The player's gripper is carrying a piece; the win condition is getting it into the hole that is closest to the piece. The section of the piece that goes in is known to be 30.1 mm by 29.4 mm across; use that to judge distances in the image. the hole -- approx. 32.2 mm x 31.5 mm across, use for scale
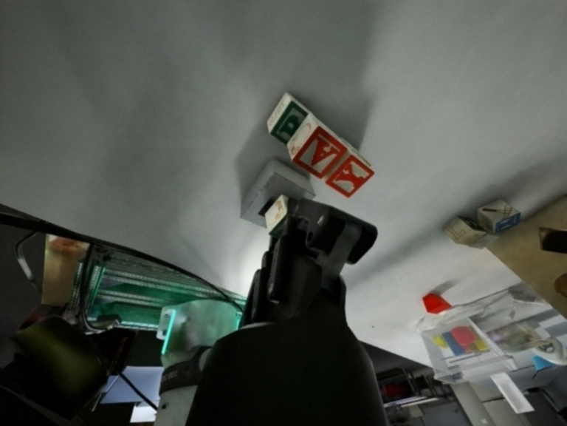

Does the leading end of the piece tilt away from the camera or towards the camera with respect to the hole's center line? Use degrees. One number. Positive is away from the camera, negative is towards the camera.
+2

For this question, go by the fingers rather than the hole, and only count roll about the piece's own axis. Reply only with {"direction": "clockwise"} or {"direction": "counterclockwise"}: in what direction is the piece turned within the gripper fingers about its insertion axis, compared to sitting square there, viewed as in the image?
{"direction": "clockwise"}

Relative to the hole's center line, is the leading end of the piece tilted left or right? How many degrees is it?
Left, 4°

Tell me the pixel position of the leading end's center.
(284, 210)

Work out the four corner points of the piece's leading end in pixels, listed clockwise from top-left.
(281, 193), (303, 206), (286, 224), (264, 214)

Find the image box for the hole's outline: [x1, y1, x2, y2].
[257, 192, 299, 224]

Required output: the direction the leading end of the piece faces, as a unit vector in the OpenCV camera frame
[-0.19, -0.61, 0.77]

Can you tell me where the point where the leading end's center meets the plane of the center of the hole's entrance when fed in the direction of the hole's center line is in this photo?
(283, 208)
